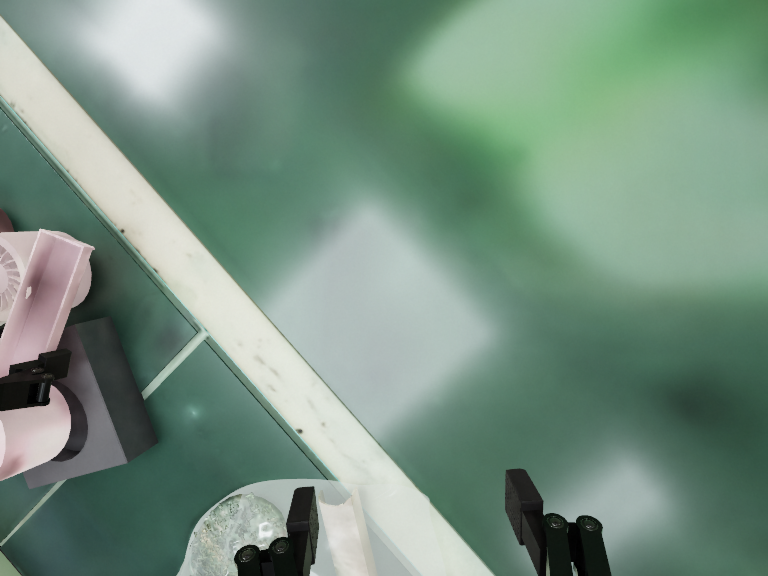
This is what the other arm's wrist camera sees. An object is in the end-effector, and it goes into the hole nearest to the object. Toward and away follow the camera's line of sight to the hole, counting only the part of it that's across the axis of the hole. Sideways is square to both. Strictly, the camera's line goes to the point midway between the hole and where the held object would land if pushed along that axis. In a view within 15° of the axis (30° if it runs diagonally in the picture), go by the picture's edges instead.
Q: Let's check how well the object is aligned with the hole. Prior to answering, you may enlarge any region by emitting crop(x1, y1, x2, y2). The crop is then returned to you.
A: crop(0, 350, 170, 520)
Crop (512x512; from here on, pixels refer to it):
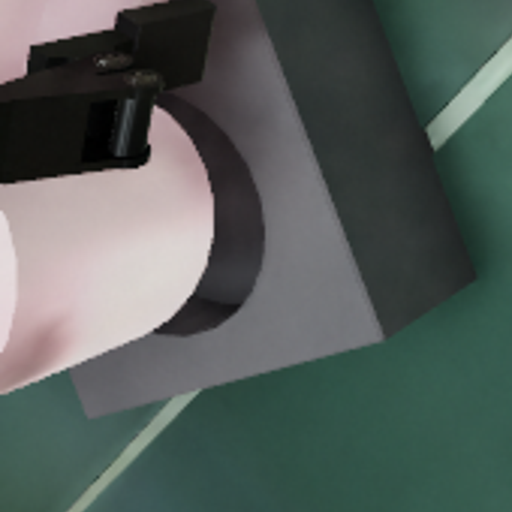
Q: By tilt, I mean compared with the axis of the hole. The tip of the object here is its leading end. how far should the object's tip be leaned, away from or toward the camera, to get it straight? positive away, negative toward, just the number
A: -7°
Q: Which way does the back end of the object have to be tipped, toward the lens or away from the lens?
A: Away from the lens
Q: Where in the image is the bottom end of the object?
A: [100, 215]
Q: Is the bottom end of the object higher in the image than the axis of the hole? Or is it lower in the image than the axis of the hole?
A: higher
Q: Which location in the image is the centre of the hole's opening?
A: [153, 212]
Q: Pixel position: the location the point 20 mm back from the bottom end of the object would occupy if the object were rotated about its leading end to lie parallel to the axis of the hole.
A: [13, 253]
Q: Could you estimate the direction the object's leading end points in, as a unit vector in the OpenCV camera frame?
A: [0.13, 0.03, 0.99]
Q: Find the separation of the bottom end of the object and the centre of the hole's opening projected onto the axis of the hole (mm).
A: 8.4 mm
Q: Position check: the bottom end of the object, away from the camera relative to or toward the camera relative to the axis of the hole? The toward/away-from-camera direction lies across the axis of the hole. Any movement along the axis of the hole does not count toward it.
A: away
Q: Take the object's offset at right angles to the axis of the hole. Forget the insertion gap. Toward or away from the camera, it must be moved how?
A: Toward the camera
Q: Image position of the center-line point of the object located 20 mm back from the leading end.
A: [18, 239]
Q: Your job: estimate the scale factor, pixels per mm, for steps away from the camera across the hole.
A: 3.2
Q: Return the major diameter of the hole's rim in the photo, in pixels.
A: 263 px
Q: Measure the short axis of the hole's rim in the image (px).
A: 205 px
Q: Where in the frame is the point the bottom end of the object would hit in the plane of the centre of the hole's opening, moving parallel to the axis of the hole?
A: [133, 201]
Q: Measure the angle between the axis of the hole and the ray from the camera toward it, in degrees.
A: 52 deg
